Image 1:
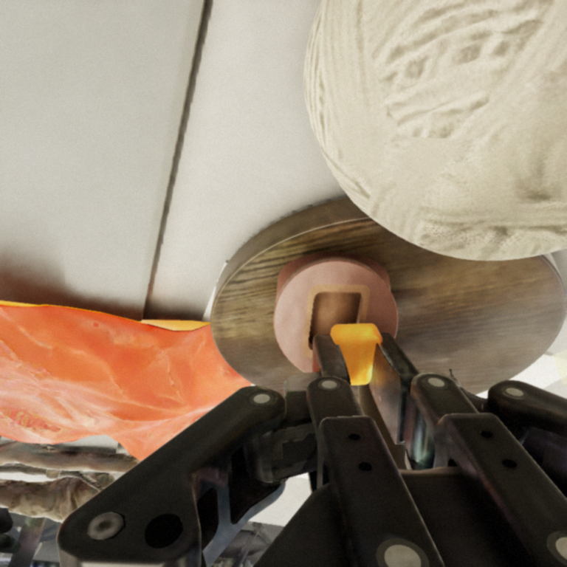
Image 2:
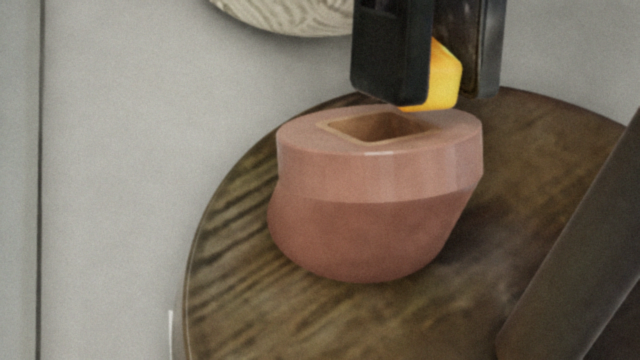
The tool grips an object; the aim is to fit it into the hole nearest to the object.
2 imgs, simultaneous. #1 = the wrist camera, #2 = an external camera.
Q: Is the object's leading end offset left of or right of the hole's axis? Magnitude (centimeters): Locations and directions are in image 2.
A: 0.7 cm right
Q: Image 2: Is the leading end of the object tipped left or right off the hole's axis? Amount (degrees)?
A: 14° left
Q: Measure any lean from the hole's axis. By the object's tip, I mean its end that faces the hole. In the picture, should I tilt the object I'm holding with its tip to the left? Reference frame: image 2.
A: No
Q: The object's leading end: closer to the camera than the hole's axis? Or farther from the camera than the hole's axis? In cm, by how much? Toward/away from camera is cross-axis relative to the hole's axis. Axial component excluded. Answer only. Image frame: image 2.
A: 0.3 cm closer
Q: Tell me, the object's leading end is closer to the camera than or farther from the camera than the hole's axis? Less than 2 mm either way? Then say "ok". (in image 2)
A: closer
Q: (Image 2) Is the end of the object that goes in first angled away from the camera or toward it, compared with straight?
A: away
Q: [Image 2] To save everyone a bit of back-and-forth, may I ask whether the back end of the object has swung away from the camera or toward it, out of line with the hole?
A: Toward
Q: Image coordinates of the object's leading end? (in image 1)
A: (349, 344)
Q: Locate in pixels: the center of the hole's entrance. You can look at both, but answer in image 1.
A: (335, 321)
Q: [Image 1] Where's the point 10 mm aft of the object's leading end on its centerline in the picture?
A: (353, 361)
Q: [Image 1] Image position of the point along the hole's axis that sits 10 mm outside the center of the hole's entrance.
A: (337, 329)
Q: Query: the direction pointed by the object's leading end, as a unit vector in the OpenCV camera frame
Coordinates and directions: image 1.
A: [-0.04, -0.48, 0.88]
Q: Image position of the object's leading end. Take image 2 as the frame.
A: (409, 93)
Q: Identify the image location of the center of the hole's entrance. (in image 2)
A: (378, 126)
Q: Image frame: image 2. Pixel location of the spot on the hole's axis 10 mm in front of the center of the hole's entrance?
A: (376, 84)
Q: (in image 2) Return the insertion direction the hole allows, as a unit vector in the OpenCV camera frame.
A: [0.05, 0.96, 0.26]
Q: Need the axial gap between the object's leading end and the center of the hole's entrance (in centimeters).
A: 0.8
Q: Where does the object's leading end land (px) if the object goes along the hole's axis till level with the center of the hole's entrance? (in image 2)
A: (410, 128)
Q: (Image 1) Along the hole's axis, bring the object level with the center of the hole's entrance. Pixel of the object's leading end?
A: (347, 338)
